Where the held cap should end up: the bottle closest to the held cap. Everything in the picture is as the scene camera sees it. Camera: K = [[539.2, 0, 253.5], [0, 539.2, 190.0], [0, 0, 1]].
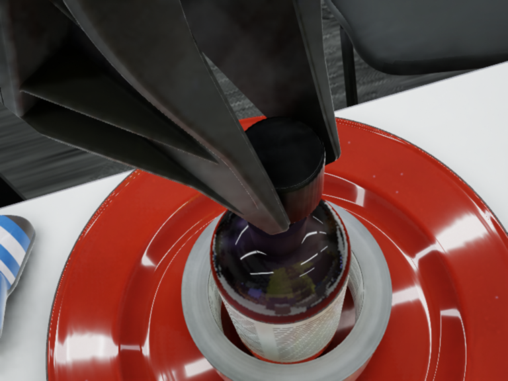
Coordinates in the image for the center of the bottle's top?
(276, 209)
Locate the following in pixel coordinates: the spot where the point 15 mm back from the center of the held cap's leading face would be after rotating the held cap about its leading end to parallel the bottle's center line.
(279, 162)
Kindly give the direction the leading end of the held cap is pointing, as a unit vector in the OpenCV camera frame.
[0.06, 0.48, 0.87]
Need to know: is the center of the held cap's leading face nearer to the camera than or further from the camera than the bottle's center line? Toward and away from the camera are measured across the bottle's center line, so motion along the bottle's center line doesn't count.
nearer
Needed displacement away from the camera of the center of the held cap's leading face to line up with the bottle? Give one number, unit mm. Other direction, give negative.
+1.7
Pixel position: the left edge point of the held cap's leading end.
(238, 190)
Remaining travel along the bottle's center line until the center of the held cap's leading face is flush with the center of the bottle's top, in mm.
19.2 mm
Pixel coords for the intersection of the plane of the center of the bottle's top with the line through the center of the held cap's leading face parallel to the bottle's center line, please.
(282, 213)
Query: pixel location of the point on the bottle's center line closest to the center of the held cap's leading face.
(273, 183)
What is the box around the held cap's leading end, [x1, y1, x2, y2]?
[239, 151, 323, 225]
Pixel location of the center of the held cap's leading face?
(280, 187)
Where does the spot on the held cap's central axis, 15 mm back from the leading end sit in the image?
(280, 162)
